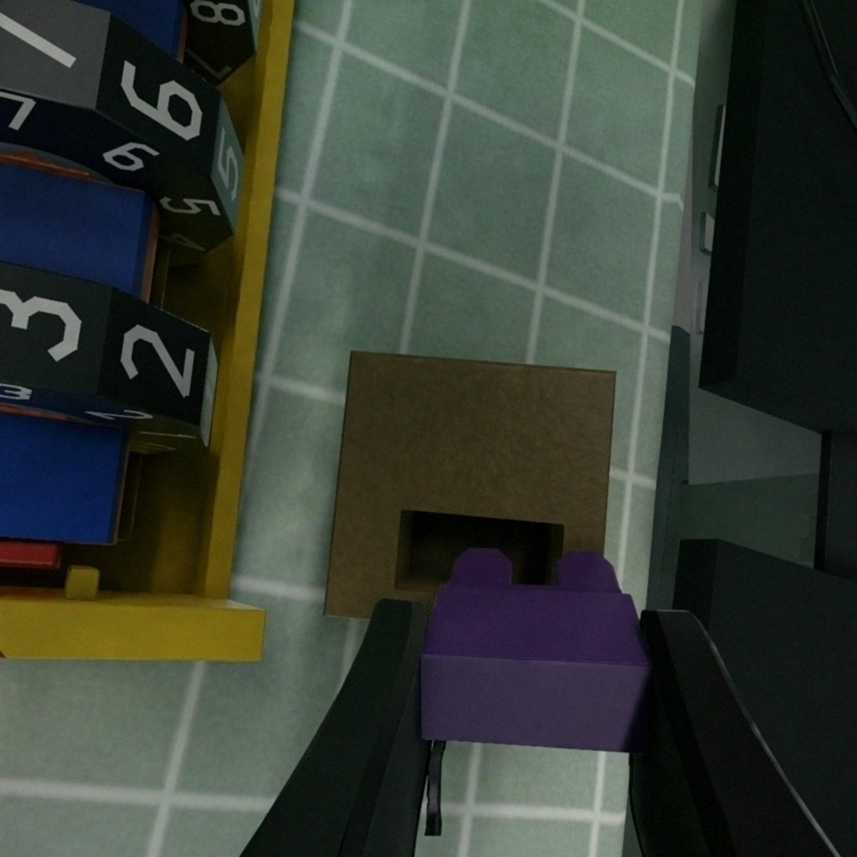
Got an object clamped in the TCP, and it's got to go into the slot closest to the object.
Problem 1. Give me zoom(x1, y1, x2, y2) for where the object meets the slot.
zoom(280, 290, 810, 820)
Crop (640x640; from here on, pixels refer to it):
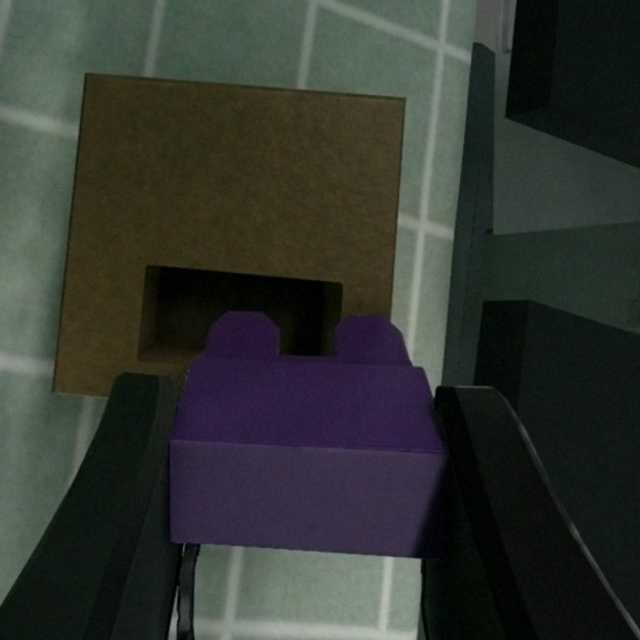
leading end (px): [305, 325]
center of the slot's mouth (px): [239, 321]
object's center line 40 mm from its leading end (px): [305, 462]
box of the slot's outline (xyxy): [136, 264, 343, 380]
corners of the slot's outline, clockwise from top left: [145, 264], [343, 282], [336, 380], [136, 360]
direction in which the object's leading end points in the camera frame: [0.13, -0.18, 0.98]
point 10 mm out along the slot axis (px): [239, 326]
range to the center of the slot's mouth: 13.7 cm

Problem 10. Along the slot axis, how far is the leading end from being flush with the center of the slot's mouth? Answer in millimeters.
Can't tell exactly when looking along the axis: probably 0 to 13 mm. A look from the side would settle it.
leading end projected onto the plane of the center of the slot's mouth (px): [303, 323]

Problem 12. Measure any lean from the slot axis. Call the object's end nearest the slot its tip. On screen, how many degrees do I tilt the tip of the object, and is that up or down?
16.2°, down

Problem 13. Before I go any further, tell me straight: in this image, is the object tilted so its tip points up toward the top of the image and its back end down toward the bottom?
Yes

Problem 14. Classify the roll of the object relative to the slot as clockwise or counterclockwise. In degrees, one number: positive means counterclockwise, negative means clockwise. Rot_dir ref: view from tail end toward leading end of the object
+4.2

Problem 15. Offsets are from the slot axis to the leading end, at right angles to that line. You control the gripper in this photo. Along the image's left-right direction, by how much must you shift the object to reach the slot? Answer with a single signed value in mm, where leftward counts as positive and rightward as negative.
+9.3 mm

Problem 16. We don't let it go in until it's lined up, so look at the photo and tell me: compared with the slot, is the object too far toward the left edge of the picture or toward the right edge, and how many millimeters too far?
Toward the right edge, 9.3 mm

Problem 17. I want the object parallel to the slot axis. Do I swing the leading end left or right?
left

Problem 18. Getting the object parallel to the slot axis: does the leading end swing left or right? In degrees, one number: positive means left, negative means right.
+4.0

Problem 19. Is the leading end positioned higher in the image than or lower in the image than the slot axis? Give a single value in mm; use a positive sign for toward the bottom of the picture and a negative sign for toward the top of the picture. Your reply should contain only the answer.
+0.2

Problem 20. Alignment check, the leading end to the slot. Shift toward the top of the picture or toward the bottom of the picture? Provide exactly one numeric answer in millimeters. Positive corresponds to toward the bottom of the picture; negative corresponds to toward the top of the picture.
-0.2
